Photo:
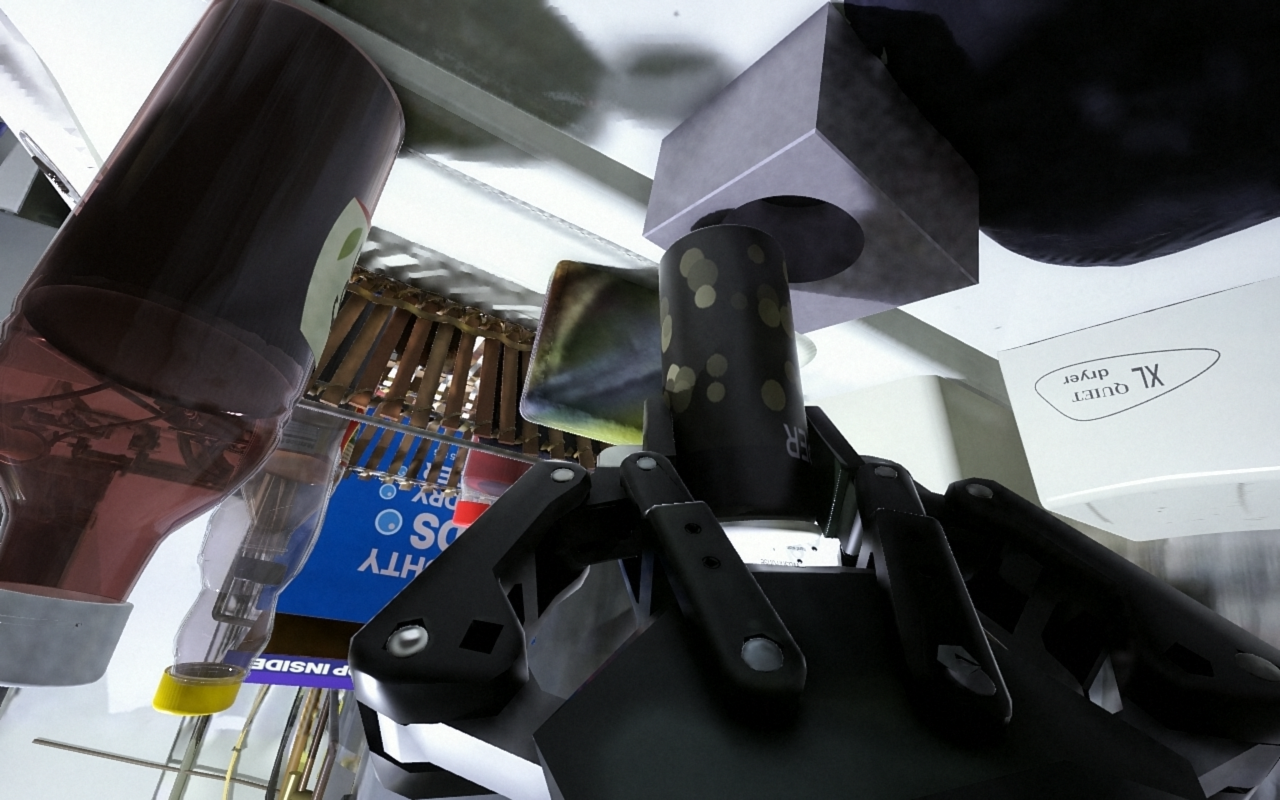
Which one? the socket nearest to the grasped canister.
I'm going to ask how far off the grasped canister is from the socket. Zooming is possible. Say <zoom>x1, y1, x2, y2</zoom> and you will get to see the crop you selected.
<zoom>420, 120, 960, 660</zoom>
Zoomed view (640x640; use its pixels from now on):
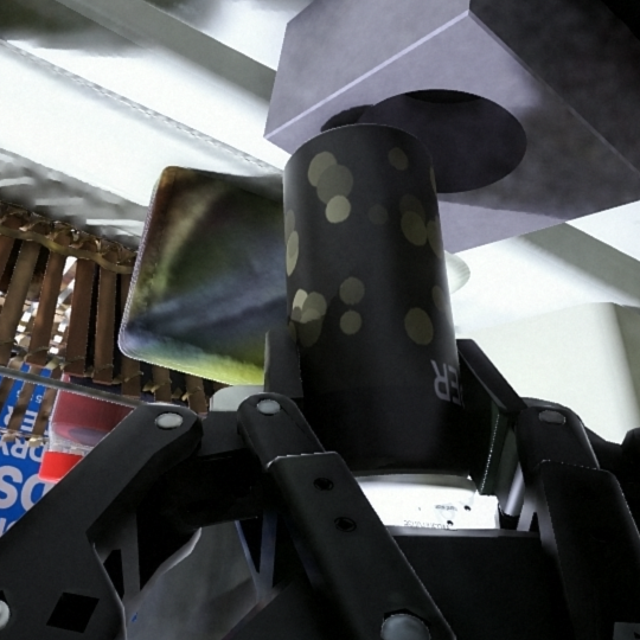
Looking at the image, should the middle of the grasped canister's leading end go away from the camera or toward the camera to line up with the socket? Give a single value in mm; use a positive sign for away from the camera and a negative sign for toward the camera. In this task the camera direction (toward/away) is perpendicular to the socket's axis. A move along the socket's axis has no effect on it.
-4.2
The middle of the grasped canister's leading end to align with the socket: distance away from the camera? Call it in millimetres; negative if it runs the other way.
-4.2
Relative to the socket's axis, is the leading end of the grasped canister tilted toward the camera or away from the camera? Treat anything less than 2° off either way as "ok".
ok
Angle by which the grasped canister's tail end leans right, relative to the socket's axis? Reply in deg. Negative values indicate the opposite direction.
12.7
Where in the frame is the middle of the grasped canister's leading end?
[355, 167]
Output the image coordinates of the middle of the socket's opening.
[436, 147]
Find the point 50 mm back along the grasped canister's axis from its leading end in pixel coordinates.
[373, 336]
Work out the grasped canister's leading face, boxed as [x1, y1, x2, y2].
[284, 119, 428, 205]
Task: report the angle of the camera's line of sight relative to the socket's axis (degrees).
55.0°
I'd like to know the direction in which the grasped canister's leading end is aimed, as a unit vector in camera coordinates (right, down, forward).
[-0.04, -0.93, 0.35]
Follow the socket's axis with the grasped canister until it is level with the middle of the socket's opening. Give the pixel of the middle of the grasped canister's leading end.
[358, 149]
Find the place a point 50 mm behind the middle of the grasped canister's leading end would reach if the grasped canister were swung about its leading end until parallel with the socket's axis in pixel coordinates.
[329, 336]
